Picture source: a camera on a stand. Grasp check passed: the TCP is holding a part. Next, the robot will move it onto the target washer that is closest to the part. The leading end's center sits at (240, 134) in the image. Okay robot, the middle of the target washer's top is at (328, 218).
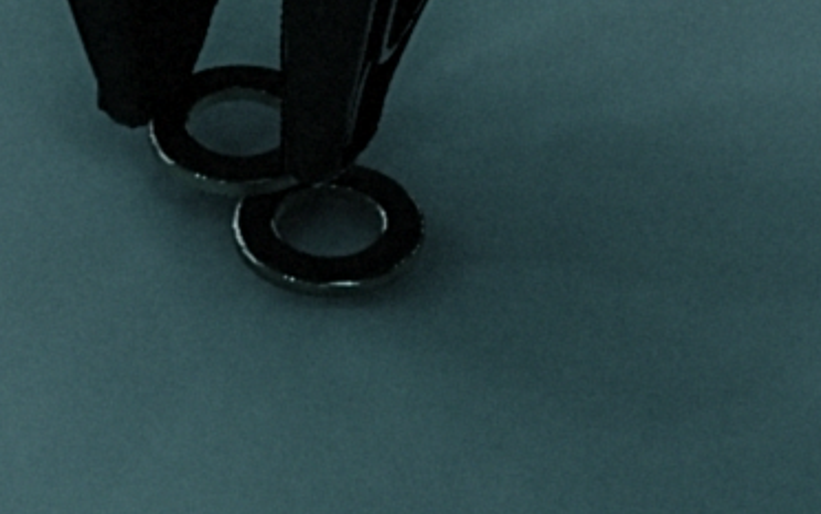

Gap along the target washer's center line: 3 mm
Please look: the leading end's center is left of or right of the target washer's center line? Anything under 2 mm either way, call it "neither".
Left
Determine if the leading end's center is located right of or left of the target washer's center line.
Left
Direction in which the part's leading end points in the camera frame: [0.04, 0.71, 0.71]
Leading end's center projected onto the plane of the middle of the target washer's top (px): (240, 155)
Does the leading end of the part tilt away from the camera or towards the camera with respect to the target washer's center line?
Away
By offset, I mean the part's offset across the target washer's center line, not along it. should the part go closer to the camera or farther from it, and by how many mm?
closer to the camera, 10 mm
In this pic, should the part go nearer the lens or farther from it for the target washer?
Nearer
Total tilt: 3 deg
